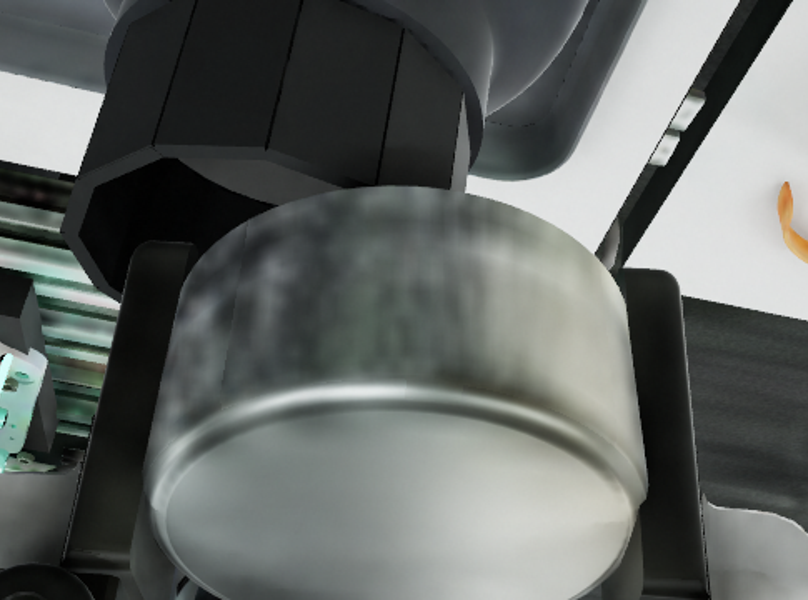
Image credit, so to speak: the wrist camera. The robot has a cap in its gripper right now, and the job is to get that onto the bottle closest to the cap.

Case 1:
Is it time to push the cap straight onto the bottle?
No. Swing the cap's tail end 4° left and 9° away from the camera, pivoting on its leading end. Move the cap 17 mm left. Then push it straight on.
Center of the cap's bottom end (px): x=403, y=345
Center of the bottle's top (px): x=257, y=269
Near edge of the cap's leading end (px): x=443, y=186
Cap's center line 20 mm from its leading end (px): x=398, y=502
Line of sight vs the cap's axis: 52°
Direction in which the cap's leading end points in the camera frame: [0.00, -0.76, 0.64]
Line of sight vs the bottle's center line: 59°
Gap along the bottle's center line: 6 mm
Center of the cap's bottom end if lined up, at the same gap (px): x=247, y=314
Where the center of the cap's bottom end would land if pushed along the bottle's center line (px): x=409, y=299
